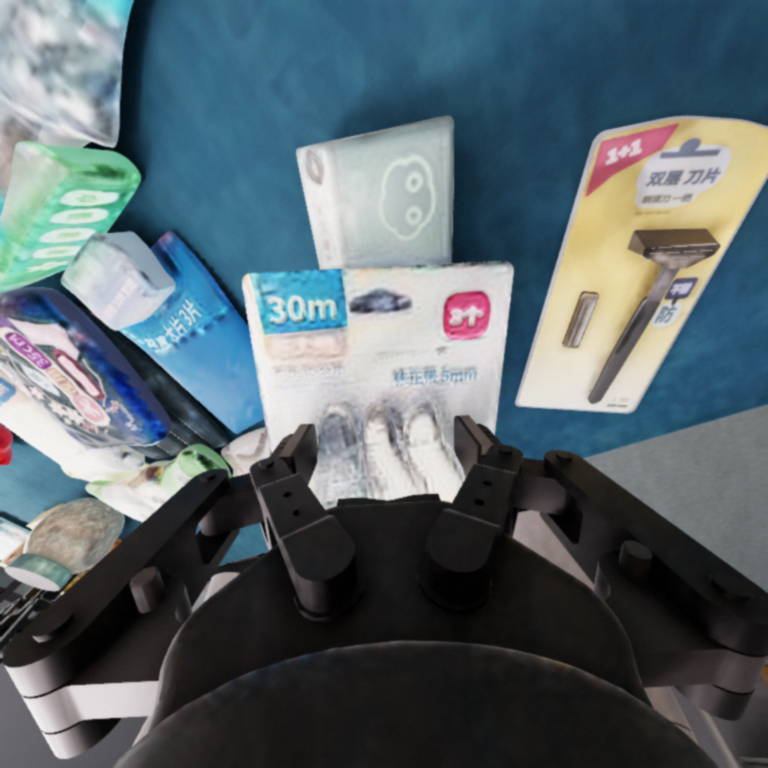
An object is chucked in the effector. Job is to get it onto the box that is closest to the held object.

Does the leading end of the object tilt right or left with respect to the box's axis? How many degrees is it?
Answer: 6 deg left
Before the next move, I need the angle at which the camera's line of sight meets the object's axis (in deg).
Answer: 25
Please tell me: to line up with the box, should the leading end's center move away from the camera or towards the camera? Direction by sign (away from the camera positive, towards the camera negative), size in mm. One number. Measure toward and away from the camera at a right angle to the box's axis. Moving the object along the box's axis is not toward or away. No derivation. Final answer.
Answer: -0.4
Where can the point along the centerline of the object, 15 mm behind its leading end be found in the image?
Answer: [387, 448]
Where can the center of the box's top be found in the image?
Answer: [393, 387]
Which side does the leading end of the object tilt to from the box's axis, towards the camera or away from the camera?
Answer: away
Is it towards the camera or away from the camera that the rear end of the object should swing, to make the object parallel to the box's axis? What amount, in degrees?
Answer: 18 deg away
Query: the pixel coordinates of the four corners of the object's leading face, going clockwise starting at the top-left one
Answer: [240, 273], [511, 260], [492, 555], [289, 567]
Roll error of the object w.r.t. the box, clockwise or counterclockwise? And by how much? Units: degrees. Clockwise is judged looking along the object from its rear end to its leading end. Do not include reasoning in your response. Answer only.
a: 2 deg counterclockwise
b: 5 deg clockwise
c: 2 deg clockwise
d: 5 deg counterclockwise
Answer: c
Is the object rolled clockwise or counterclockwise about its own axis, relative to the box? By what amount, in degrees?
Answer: 2 deg clockwise
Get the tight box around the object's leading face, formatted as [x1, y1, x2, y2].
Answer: [240, 260, 511, 567]
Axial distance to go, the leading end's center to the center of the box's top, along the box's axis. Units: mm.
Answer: 49.5 mm
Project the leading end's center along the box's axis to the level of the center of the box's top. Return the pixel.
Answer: [393, 387]
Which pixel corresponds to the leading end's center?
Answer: [386, 435]
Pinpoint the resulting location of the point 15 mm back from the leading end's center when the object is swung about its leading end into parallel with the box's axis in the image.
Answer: [383, 455]
